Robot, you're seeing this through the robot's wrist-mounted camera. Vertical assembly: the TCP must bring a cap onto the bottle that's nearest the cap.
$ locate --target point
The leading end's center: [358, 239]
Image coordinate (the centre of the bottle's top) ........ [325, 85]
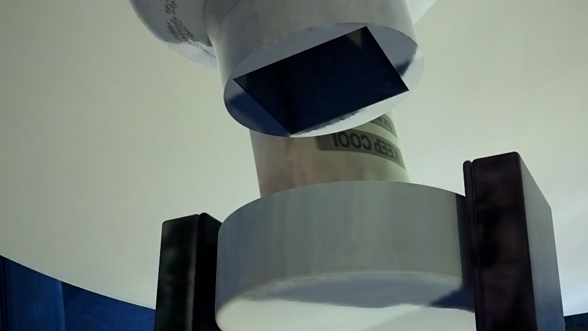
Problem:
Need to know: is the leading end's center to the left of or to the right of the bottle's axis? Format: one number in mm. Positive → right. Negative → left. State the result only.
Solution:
-0.6

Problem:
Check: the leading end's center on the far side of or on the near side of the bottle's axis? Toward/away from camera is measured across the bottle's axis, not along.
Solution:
far side

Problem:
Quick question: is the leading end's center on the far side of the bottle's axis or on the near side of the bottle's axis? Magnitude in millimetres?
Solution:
1.7 mm to the far side

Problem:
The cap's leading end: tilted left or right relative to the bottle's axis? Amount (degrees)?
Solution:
11° right

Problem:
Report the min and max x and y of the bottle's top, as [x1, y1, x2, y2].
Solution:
[224, 22, 424, 137]

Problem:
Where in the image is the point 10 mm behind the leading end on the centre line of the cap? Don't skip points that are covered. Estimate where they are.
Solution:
[360, 307]

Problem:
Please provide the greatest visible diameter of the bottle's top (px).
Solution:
205

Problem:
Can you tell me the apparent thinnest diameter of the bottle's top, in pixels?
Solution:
108

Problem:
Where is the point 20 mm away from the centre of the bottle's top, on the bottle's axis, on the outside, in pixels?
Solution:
[353, 201]

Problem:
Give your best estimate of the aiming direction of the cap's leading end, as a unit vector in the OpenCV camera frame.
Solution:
[-0.04, -0.90, 0.43]

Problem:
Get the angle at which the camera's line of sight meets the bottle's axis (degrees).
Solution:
59

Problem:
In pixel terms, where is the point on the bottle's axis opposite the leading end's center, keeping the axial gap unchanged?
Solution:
[361, 234]

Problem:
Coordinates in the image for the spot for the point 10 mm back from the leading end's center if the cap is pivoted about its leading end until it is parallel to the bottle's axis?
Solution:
[374, 305]

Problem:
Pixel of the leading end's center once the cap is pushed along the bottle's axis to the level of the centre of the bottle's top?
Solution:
[323, 91]
